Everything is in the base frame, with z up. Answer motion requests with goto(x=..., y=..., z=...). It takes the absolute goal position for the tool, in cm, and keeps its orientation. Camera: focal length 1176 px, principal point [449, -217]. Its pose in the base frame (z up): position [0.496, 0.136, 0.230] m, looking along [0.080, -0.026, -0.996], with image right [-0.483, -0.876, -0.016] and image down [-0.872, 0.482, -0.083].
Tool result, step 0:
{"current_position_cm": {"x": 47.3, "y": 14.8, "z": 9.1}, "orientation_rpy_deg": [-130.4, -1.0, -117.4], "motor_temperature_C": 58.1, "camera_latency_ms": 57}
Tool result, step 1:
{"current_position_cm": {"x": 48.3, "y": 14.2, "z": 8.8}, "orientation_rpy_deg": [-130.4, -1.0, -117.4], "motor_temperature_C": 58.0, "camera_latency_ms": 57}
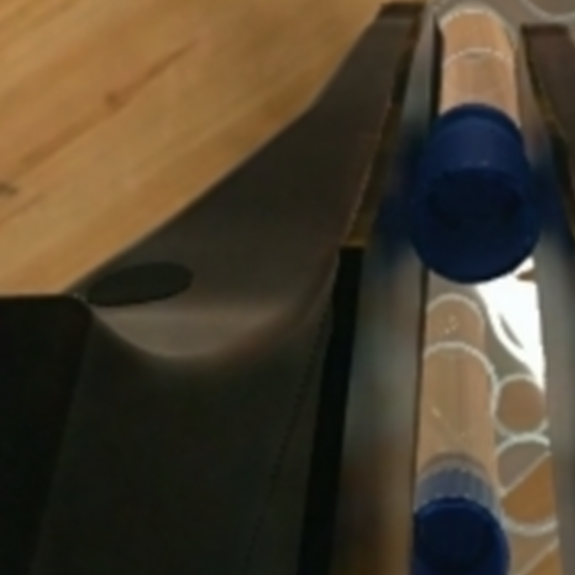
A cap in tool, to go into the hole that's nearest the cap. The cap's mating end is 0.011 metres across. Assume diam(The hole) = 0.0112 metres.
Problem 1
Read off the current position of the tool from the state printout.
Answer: {"x": 48.3, "y": 14.2, "z": 8.8}
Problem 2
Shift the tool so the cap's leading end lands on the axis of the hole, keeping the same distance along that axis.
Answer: goto(x=48.5, y=14.0, z=8.8)
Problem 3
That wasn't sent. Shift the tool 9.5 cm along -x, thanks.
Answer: goto(x=38.8, y=14.2, z=8.8)
